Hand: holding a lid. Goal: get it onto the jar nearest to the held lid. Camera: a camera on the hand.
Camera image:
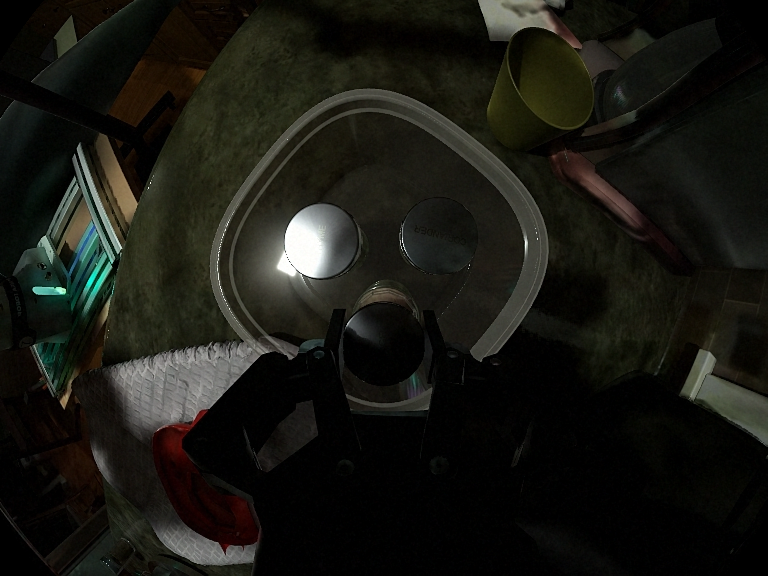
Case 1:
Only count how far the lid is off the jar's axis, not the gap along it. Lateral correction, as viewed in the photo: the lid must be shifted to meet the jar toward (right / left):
Right
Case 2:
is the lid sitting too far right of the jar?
no
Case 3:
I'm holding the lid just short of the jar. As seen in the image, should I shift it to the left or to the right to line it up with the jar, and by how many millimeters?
To the right, 0.9 mm
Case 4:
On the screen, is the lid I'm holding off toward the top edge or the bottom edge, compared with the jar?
bottom
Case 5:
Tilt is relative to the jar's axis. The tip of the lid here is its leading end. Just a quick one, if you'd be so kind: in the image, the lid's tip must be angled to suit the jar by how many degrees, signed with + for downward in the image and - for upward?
-7°
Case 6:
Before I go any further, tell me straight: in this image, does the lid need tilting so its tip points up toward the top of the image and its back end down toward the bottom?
Yes
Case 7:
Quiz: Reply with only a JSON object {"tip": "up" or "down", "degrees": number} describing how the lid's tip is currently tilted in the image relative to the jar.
{"tip": "down", "degrees": 7}
